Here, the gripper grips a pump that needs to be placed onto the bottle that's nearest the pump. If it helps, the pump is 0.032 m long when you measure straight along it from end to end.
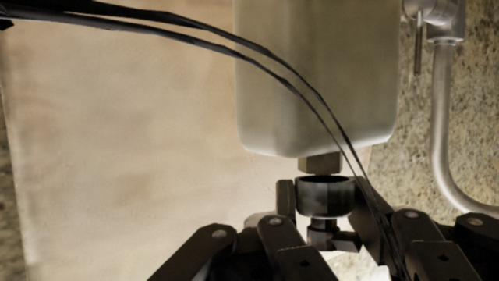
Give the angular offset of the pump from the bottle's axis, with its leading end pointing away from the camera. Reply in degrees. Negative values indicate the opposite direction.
+5
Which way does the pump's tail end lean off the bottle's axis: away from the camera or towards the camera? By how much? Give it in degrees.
towards, 5 degrees
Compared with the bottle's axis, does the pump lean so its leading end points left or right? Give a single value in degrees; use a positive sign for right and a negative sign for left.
0
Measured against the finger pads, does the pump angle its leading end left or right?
right
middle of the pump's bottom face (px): (324, 177)
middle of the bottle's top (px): (320, 169)
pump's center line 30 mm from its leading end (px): (323, 245)
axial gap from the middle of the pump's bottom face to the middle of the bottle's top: 2.1 mm
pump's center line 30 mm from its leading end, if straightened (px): (322, 243)
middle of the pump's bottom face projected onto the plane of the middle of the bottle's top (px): (324, 172)
